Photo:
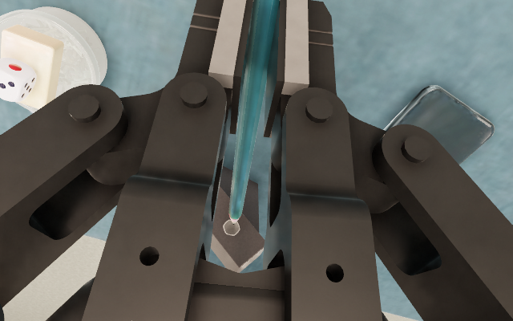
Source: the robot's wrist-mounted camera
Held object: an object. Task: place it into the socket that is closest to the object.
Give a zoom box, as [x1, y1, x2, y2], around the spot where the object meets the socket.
[180, 160, 280, 260]
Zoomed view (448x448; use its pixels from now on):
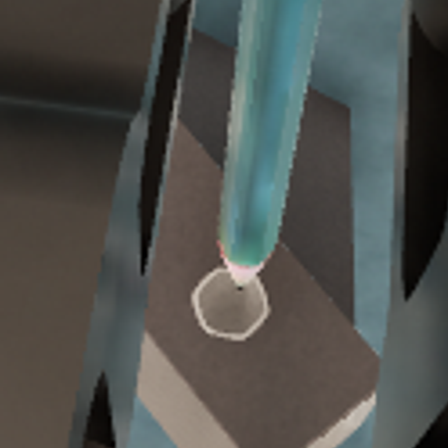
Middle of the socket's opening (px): (230, 303)
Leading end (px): (239, 288)
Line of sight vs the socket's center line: 20°
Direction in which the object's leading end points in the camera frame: [-0.11, 0.53, 0.84]
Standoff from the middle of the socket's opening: 5.8 mm
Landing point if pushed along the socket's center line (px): (235, 302)

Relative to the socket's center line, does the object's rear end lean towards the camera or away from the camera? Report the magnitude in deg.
1° away

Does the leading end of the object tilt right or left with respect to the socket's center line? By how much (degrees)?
4° right

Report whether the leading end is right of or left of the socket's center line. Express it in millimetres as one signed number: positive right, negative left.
+0.5

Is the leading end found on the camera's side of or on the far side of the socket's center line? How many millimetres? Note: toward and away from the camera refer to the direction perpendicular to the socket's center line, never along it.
0.3 mm to the far side
